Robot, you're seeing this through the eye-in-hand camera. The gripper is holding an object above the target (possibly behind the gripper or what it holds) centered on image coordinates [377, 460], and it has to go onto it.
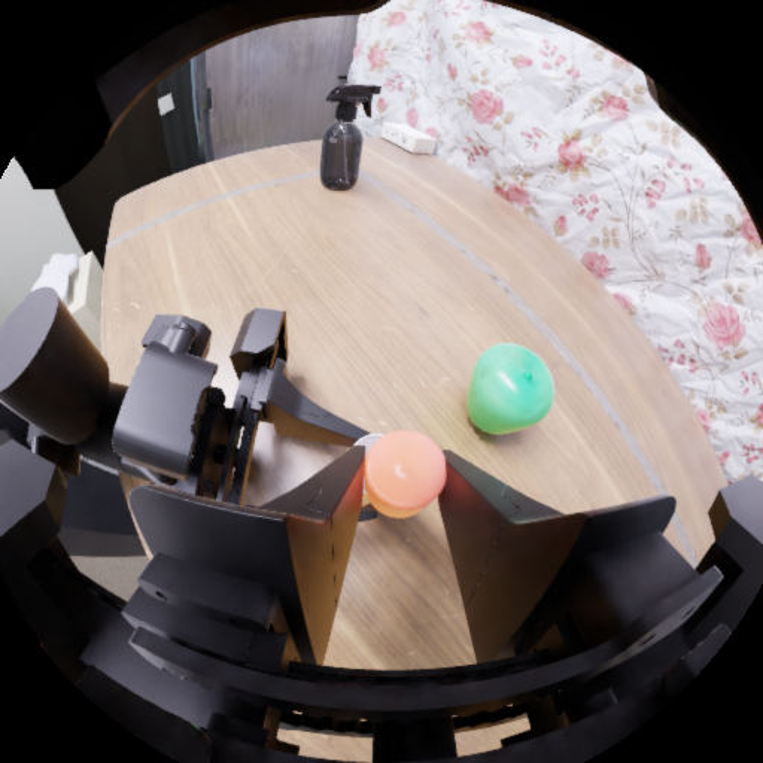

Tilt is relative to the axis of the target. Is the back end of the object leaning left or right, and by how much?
Left, 8°
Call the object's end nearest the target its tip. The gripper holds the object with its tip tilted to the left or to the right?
The tip is tilted to the right.
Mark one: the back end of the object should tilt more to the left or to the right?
right
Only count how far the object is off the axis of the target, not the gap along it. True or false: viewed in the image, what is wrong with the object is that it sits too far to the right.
True
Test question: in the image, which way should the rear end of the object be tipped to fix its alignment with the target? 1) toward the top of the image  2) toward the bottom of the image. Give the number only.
2
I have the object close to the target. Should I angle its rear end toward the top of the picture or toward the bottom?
Bottom
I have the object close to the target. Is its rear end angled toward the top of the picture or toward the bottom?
Top
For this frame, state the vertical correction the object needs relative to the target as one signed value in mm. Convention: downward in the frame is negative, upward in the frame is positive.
+11.9 mm
